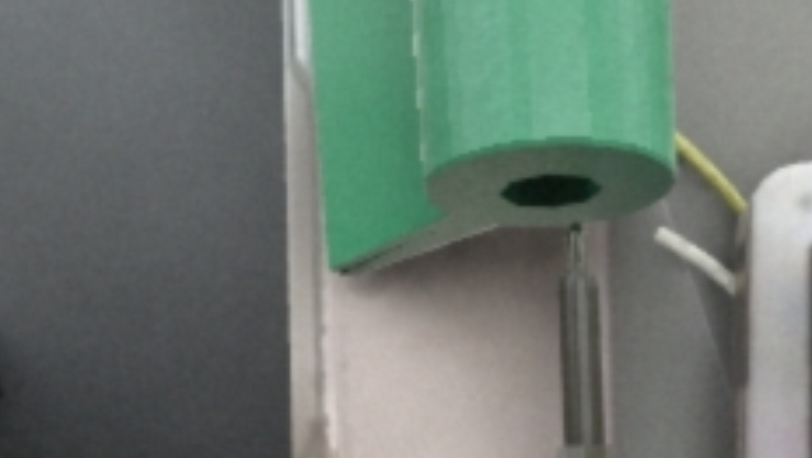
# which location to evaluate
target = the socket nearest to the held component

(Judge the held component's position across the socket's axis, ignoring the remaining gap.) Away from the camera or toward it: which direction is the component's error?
Away from the camera.
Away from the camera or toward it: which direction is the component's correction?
Toward the camera.
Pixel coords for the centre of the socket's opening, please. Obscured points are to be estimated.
[550, 192]
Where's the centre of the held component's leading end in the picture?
[575, 215]
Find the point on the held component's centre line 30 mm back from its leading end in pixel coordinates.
[584, 445]
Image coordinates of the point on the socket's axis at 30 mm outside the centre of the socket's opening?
[563, 430]
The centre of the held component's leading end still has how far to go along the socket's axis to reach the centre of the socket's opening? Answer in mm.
2 mm
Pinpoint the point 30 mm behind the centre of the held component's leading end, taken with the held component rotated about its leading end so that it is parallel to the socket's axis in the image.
[586, 445]
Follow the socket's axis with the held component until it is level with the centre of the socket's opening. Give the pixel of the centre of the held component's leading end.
[574, 199]
